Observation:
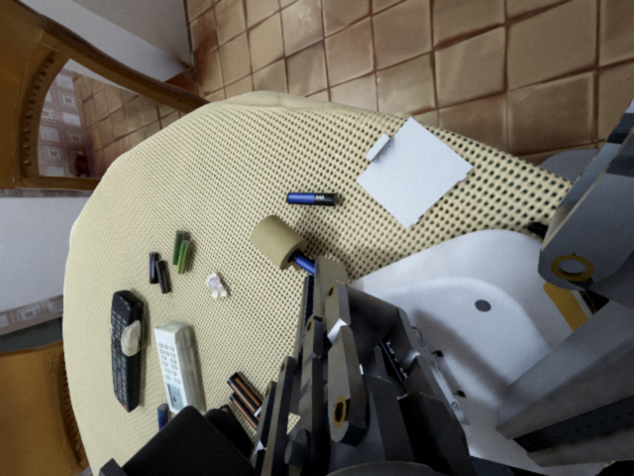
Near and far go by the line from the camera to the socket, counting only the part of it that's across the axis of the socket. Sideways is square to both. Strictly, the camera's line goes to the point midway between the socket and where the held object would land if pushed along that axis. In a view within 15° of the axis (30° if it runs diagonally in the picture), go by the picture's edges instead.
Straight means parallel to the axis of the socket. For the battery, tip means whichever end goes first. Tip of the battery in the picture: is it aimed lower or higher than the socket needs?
lower
